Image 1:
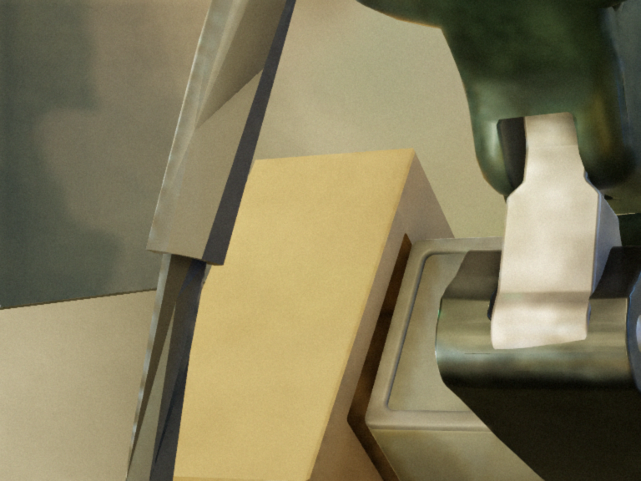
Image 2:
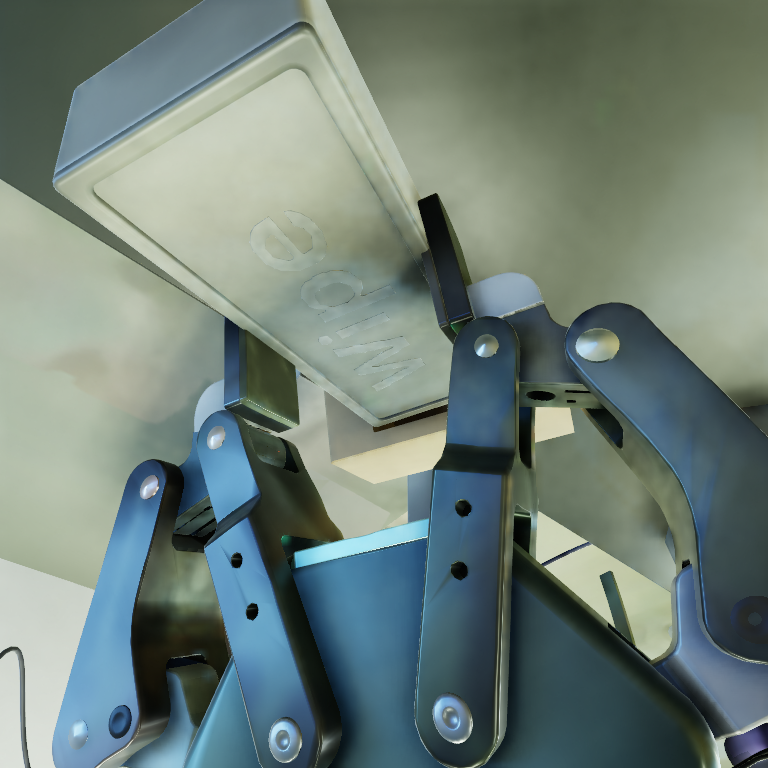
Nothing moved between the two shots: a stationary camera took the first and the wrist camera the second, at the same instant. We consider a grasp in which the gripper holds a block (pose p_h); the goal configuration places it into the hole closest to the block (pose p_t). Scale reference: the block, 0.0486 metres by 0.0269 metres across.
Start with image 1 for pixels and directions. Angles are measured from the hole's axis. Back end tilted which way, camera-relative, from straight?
Away from the camera.
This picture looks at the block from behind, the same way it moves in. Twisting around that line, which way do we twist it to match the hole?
Clockwise.
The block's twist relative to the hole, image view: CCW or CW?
CCW
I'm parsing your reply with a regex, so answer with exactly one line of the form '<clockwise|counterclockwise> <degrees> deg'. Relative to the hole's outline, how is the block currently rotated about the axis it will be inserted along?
counterclockwise 2 deg
